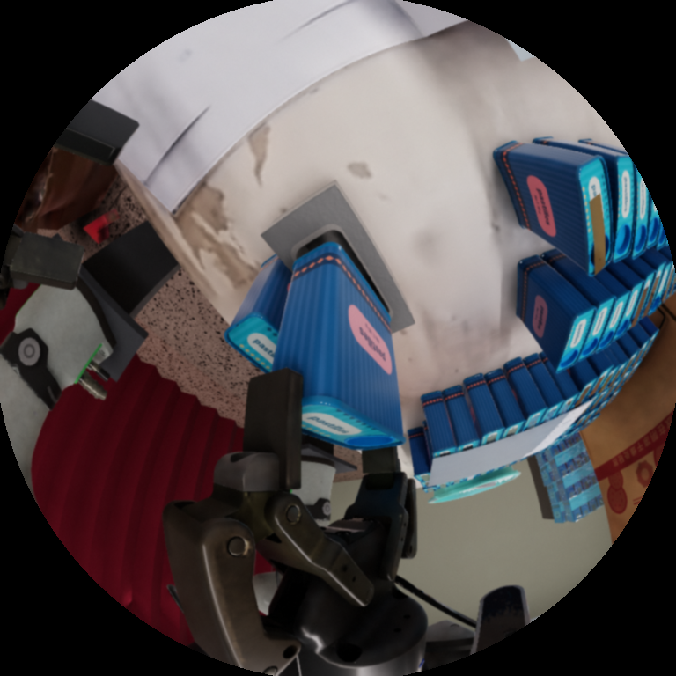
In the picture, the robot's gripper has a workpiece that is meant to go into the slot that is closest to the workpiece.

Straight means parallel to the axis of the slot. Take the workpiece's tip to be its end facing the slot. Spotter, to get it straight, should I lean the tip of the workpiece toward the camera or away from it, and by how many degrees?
Away from the camera, 10°
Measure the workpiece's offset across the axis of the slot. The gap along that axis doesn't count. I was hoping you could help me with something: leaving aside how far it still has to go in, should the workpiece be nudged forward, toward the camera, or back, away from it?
back
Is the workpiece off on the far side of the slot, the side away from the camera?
No
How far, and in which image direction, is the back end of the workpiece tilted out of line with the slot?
2° to the left
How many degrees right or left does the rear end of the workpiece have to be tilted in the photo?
2° right.
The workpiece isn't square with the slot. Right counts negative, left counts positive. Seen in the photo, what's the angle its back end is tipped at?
2°
